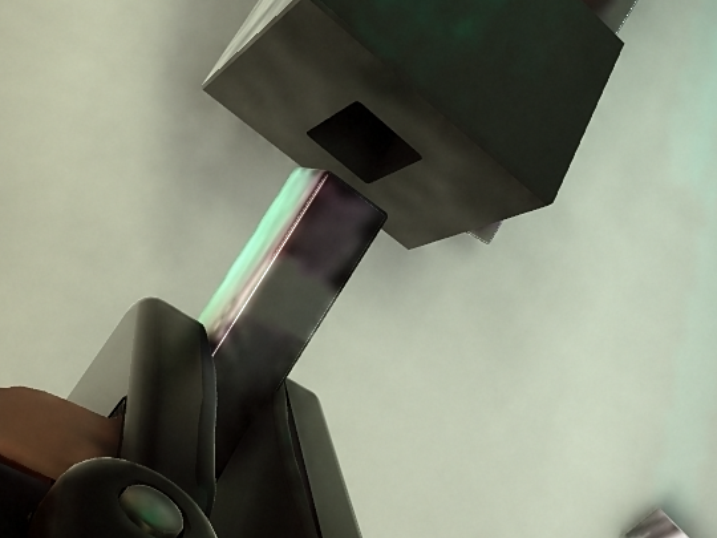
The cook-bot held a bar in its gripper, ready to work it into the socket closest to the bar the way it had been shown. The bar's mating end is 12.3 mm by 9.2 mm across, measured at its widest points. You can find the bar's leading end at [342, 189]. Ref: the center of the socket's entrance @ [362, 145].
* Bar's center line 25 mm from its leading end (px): [222, 374]
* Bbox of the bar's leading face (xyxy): [295, 164, 392, 215]
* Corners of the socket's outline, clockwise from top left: [303, 133], [357, 100], [425, 157], [367, 184]
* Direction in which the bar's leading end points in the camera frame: [0.54, -0.84, 0.07]
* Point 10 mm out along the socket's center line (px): [326, 209]
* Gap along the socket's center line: 9 mm
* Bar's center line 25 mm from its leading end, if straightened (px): [236, 376]
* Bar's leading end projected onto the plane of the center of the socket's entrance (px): [374, 132]
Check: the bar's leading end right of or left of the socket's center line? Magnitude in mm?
0 mm
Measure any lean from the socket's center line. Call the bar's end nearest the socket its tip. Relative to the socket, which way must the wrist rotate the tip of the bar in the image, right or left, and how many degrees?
Left, 3 degrees
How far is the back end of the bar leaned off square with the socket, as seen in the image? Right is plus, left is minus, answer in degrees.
-3°
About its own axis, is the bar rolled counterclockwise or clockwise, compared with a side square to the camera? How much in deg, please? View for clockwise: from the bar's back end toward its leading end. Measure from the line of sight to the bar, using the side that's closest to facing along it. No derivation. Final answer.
Clockwise, 18 degrees
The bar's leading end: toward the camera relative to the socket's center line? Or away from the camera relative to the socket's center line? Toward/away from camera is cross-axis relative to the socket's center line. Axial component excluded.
Toward
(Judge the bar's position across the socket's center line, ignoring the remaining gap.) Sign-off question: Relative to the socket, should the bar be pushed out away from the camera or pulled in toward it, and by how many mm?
Out away from the camera, 4 mm
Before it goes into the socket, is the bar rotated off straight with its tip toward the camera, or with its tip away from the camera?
It's rotated with its tip toward the camera.
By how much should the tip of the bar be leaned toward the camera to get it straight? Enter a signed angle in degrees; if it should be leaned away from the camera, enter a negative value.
-19°
